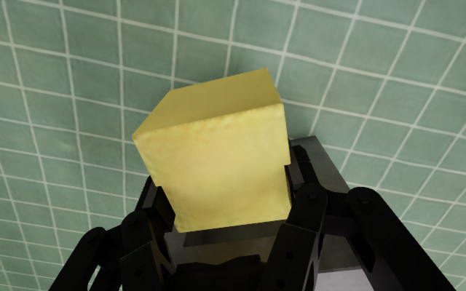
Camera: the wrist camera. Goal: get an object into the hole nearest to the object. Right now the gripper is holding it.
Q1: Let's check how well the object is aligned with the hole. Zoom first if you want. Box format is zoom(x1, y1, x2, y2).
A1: zoom(100, 11, 380, 291)
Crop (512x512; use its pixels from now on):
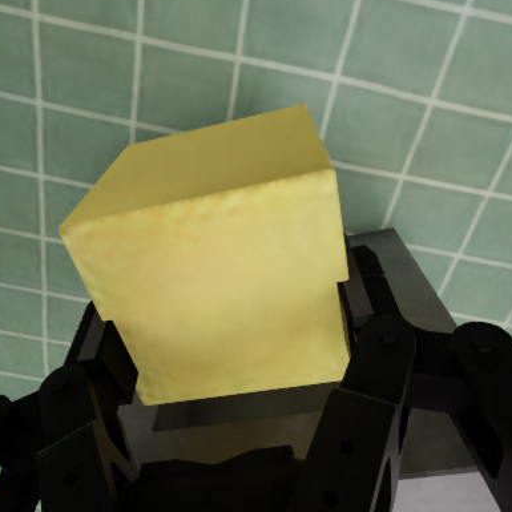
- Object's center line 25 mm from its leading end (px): (236,271)
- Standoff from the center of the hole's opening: 14 mm
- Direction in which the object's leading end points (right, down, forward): [0.21, 0.84, 0.49]
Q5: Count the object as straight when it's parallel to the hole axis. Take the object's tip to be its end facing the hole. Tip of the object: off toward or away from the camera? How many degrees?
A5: Away, 3°
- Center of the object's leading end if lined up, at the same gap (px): (249,322)
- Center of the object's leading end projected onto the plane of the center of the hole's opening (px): (257,350)
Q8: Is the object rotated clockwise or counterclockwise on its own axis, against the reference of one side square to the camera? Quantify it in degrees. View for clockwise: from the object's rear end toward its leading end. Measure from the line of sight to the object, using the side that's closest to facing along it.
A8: 11 deg clockwise
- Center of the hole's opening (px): (256,349)
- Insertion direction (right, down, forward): [0.22, 0.87, 0.44]
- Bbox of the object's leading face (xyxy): [143, 261, 362, 407]
